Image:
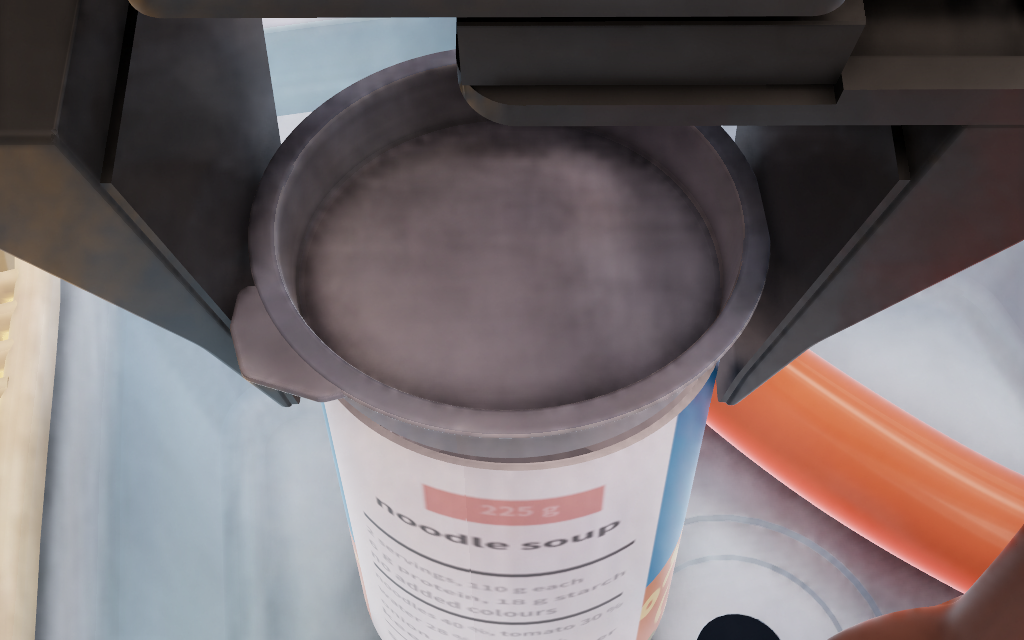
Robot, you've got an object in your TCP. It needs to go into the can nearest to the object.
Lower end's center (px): [509, 269]
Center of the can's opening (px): [515, 294]
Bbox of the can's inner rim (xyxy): [312, 163, 718, 463]
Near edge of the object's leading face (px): [509, 459]
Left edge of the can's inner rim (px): [311, 295]
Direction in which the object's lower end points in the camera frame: [0.00, 0.60, 0.80]
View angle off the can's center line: 43°
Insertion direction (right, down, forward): [0.00, 0.67, 0.75]
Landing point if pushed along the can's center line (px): [510, 319]

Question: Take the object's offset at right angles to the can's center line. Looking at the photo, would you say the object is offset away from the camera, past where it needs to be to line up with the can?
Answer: No

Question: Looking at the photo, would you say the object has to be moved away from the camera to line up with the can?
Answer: Yes

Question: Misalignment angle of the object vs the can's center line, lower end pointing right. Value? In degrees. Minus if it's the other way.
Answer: 0

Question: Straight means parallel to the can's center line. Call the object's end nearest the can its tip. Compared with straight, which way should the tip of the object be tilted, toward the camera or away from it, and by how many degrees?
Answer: Toward the camera, 5°

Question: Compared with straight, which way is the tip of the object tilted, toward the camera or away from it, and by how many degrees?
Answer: Away from the camera, 5°

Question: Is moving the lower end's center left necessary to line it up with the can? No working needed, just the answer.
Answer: No

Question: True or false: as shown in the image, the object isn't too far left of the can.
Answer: False
